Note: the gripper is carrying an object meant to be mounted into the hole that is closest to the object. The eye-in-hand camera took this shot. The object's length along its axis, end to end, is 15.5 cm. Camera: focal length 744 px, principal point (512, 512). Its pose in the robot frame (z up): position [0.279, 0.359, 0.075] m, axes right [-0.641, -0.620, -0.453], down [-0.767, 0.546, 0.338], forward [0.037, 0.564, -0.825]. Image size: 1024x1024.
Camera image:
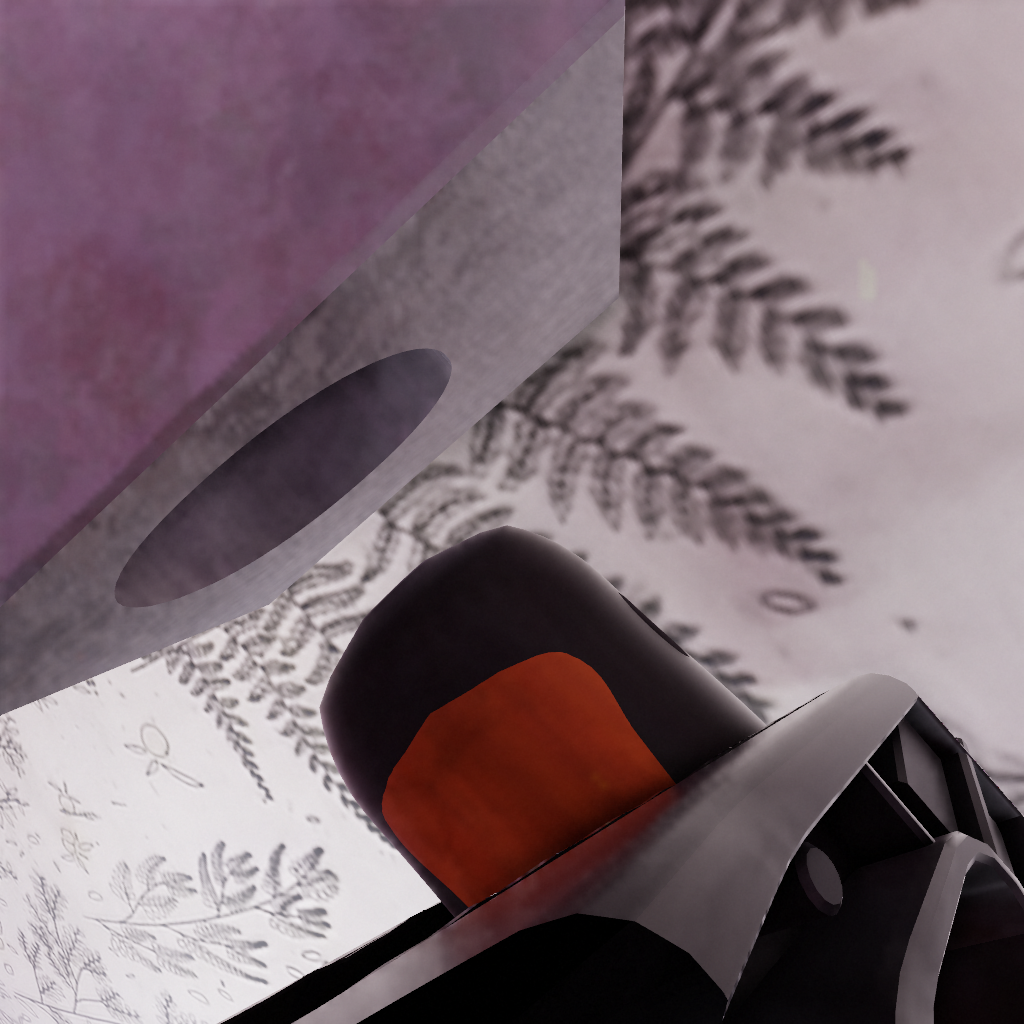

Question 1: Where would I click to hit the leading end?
(394, 590)
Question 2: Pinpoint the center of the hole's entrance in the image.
(301, 481)
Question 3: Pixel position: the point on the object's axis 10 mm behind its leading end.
(495, 693)
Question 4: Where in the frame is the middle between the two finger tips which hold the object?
(767, 830)
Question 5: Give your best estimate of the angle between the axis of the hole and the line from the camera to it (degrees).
76
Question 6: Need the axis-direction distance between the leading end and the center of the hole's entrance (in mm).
9.6
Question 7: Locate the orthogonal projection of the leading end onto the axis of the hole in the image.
(391, 590)
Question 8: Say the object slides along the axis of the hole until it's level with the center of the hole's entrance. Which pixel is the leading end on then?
(307, 484)
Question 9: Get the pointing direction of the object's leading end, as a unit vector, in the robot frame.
[1.00, 0.05, 0.06]
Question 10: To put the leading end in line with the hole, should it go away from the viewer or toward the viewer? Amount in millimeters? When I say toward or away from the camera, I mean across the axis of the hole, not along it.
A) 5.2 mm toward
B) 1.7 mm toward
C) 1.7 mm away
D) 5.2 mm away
B
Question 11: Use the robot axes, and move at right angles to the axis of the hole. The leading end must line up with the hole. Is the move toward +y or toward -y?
-y
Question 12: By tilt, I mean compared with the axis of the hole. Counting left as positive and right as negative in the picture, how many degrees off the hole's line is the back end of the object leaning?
-5°
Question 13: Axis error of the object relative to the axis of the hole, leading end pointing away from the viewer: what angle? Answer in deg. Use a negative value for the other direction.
-1
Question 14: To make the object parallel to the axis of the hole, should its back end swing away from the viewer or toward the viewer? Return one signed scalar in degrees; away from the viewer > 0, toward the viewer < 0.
-1
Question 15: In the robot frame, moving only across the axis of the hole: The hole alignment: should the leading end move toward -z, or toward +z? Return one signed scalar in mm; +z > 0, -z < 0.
1.3
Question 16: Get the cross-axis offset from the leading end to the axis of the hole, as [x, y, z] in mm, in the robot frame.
[0.0, -1.1, 1.3]
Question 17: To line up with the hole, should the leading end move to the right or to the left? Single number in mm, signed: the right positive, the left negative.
-0.2
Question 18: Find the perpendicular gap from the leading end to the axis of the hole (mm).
1.7
